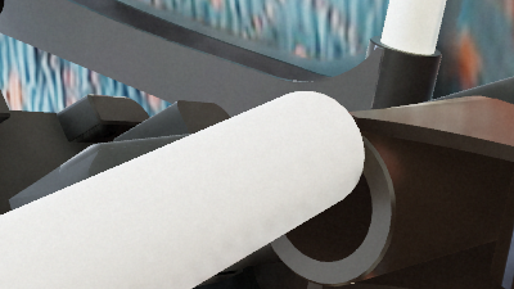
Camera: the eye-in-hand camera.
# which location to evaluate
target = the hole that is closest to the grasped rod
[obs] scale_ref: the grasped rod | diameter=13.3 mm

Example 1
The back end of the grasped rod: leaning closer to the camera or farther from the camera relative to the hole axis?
closer
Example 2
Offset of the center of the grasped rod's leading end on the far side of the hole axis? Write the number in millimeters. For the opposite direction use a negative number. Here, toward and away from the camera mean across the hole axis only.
-2
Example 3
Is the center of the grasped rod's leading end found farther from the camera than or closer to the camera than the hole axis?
closer
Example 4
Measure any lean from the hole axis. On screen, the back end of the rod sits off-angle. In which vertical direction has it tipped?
Down
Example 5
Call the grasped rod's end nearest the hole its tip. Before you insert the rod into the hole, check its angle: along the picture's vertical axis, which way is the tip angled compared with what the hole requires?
Up
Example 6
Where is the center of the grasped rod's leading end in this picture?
[309, 149]
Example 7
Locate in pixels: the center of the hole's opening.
[323, 203]
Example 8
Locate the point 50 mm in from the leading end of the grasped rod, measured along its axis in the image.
[55, 277]
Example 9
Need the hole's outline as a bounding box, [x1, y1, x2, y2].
[276, 144, 372, 262]
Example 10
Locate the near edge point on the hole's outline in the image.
[371, 194]
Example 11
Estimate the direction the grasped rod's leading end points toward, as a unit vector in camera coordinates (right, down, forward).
[0.40, -0.21, 0.89]
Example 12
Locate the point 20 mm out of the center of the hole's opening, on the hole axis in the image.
[211, 227]
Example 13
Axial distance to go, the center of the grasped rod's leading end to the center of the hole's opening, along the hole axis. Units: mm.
3 mm
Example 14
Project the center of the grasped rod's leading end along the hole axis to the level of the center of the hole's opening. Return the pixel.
[327, 146]
